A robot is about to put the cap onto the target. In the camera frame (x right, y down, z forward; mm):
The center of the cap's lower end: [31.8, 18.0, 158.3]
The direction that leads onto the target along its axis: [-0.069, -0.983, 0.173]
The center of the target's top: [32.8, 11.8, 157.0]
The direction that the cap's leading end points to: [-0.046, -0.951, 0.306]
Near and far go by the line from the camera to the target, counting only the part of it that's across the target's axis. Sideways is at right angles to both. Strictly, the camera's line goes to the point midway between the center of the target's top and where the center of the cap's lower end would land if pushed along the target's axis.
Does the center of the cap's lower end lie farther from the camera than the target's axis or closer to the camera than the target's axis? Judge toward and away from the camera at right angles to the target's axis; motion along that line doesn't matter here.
farther
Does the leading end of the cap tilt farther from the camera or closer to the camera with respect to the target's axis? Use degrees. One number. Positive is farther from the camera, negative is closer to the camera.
8
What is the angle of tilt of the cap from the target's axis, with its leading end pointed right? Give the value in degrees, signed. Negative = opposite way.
0
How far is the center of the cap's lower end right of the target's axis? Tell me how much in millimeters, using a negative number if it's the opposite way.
-2
